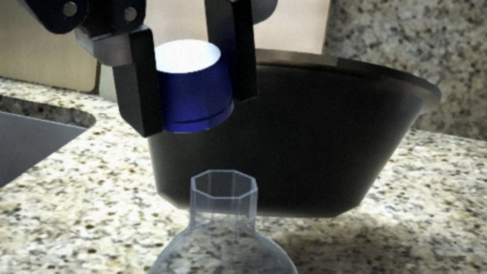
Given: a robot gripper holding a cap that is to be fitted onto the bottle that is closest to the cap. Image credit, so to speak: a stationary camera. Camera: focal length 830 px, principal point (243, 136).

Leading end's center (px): (188, 111)
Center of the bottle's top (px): (223, 183)
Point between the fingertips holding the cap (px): (190, 107)
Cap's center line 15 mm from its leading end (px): (185, 72)
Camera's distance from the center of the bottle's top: 30.9 cm
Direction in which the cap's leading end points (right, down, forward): [0.04, 0.85, 0.53]
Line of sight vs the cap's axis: 60 deg
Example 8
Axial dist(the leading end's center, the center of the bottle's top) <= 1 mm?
No
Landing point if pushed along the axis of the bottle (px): (186, 190)
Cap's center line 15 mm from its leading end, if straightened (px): (189, 70)
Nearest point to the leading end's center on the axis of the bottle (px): (227, 105)
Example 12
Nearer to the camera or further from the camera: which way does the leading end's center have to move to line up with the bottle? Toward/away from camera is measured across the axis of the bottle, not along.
Further
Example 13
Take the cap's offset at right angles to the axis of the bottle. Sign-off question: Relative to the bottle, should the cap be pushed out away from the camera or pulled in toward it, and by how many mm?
Out away from the camera, 7.0 mm
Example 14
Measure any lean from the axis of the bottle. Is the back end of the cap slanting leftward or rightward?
It slants leftward.
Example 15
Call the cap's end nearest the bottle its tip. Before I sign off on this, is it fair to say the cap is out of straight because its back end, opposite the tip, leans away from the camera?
No
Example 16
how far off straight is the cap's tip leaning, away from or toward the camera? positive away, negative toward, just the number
+9°
